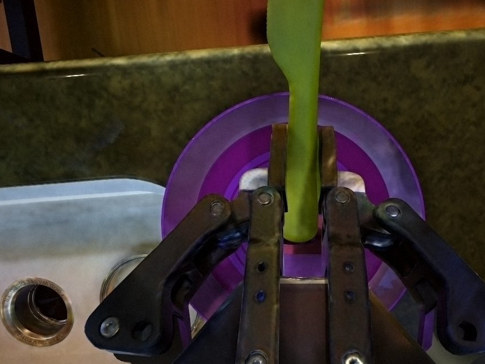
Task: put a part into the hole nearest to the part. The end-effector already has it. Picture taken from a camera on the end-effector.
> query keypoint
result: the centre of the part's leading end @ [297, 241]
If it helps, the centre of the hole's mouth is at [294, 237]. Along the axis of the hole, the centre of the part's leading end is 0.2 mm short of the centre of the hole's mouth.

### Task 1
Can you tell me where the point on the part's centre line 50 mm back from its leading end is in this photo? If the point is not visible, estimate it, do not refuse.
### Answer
[301, 167]

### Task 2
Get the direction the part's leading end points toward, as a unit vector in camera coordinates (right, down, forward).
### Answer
[-0.04, 0.84, 0.55]

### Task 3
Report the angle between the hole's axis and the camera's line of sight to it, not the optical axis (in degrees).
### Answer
43 degrees

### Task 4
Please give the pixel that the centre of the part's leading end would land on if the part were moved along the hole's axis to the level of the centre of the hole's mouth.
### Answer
[297, 241]

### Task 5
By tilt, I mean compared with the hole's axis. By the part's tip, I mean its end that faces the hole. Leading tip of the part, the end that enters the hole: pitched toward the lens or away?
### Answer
Toward the lens

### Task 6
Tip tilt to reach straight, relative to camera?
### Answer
7° away from the camera.

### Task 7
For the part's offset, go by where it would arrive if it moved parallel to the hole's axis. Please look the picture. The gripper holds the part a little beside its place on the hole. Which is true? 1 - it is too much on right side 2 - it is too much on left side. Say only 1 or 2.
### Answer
1

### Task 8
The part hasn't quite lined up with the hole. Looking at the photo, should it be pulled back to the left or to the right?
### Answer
It should be pulled back to the left.

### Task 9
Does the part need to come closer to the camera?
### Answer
No.

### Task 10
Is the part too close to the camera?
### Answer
Yes.
